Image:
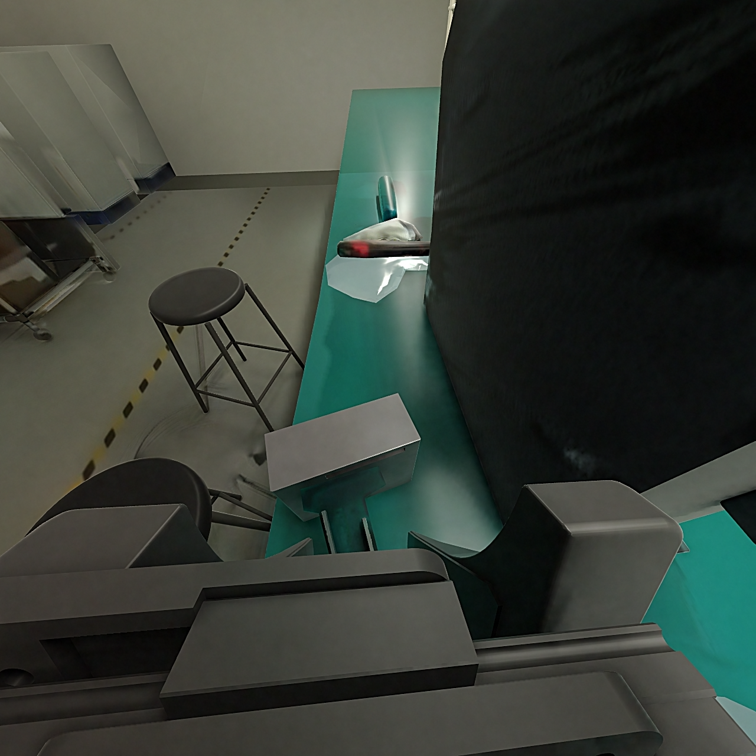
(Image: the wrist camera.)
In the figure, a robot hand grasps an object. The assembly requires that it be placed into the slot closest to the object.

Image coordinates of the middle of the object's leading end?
(340, 476)
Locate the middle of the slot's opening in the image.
(366, 463)
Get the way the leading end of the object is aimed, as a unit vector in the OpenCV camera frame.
[-0.32, -0.79, 0.52]
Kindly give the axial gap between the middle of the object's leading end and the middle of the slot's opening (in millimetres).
3.4 mm
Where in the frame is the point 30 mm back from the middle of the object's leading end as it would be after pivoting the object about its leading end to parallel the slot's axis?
(354, 530)
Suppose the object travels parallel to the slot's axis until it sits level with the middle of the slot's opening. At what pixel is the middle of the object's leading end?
(338, 471)
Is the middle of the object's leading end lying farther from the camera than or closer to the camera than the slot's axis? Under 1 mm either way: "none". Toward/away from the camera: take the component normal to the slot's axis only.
closer
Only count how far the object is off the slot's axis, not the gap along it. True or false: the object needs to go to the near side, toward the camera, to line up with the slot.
False
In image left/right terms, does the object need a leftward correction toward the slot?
No
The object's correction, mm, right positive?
17.5 mm
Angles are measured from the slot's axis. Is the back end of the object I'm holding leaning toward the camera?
No.
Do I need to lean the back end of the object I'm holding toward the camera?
Yes.
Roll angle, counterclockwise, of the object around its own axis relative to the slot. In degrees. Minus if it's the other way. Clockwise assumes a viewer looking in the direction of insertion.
-3
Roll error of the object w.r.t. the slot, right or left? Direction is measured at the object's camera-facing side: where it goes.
right
